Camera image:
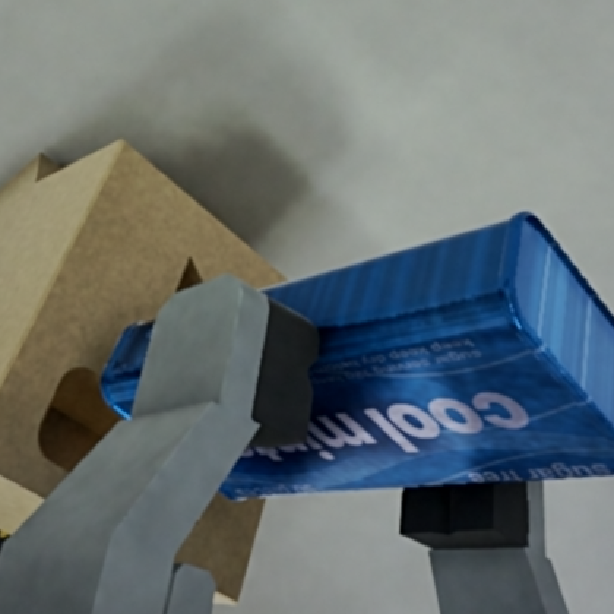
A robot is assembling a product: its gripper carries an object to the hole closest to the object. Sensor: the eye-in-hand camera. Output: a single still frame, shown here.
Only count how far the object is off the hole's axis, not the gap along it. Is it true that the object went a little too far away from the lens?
Yes

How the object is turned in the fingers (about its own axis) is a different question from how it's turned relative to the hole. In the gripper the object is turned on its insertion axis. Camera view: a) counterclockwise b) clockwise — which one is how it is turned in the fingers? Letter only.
b

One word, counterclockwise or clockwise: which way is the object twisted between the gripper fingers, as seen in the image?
clockwise

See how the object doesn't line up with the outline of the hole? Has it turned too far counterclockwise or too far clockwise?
clockwise

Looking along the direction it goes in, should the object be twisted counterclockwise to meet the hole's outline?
Yes.

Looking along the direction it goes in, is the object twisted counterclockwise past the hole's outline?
No.

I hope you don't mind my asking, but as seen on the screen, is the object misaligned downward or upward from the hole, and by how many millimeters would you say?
Upward, 5.9 mm
